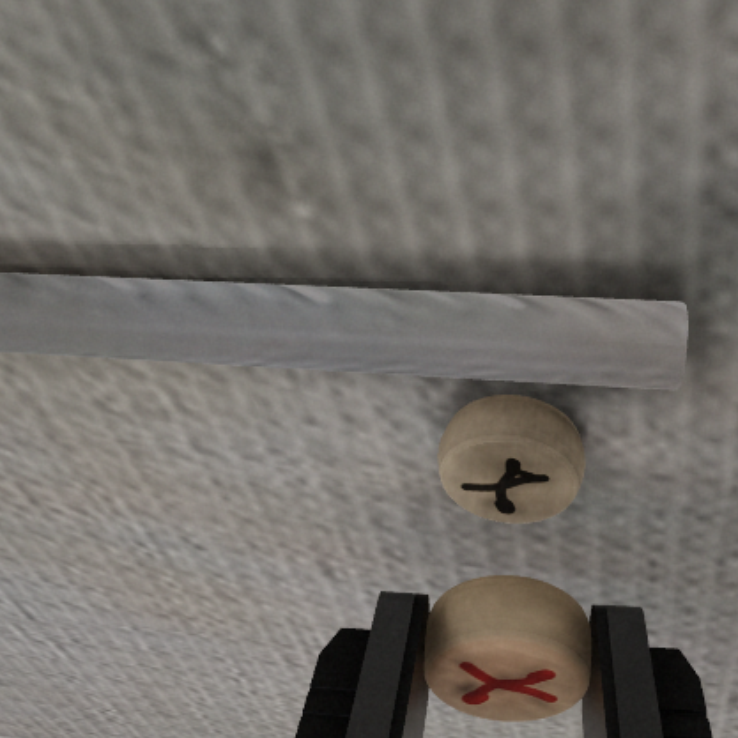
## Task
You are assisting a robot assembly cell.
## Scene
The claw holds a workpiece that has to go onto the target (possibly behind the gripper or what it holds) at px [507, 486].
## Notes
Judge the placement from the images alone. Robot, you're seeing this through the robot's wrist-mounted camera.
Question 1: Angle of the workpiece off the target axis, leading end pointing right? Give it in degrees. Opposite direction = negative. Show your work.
Leading end at (508, 617)
10 mm back along its center line: (506, 677)
If it were straight, that would be at (501, 680)
The difference has a component of 4.3 px right
At about 7.05 px/mm, that's 4.3 / 7.05 = 0.6 mm
Its tail end leans asin(0.6 / 10) = 3° that way, so its leading end points left
Answer: -3
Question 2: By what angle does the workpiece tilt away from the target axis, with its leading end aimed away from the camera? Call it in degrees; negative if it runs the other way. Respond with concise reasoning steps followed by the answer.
If it were straight, the workpiece would be seen about 61° from end-on
It's seen about 56° from end-on
Its tail end leans 61 - 56 = 5° towards the camera, so its leading end points away from the camera
Answer: 5
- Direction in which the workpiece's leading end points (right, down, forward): [0.07, -0.69, 0.72]
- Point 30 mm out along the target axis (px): (486, 649)
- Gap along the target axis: 24.3 mm
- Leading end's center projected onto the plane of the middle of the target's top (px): (523, 489)
